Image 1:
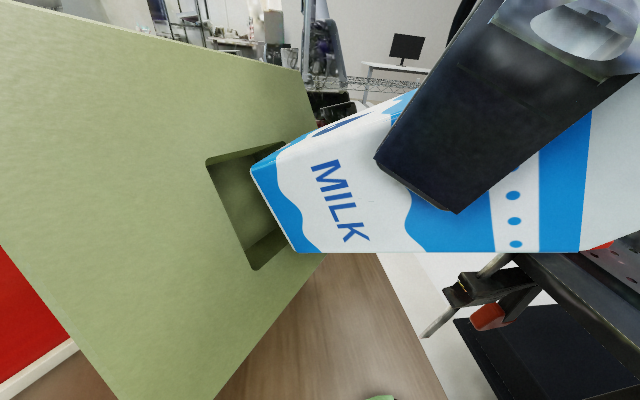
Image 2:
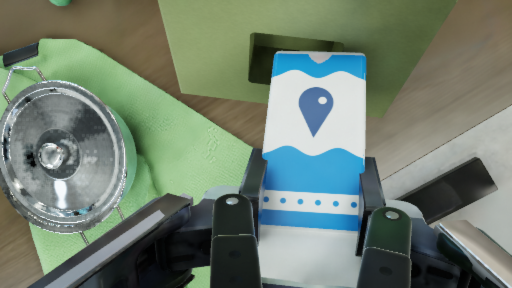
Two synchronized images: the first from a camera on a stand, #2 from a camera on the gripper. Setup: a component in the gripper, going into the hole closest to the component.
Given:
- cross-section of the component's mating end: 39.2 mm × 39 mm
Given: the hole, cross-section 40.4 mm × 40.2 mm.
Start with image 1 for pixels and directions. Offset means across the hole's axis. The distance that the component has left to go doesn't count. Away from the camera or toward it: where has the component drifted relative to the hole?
Away from it
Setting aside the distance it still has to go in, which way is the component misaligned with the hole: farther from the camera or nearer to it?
Farther
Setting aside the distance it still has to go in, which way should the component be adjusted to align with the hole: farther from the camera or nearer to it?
Nearer
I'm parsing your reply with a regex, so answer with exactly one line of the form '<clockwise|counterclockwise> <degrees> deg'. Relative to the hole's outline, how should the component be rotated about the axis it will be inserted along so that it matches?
clockwise 10 deg
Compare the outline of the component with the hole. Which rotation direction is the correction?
Clockwise
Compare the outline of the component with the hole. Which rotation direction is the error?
Counterclockwise
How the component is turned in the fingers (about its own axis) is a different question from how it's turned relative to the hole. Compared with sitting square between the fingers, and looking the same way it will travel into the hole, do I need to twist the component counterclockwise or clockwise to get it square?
clockwise
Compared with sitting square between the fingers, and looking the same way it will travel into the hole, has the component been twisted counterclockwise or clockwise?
counterclockwise
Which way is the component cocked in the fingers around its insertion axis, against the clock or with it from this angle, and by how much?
Against the clock, 4°
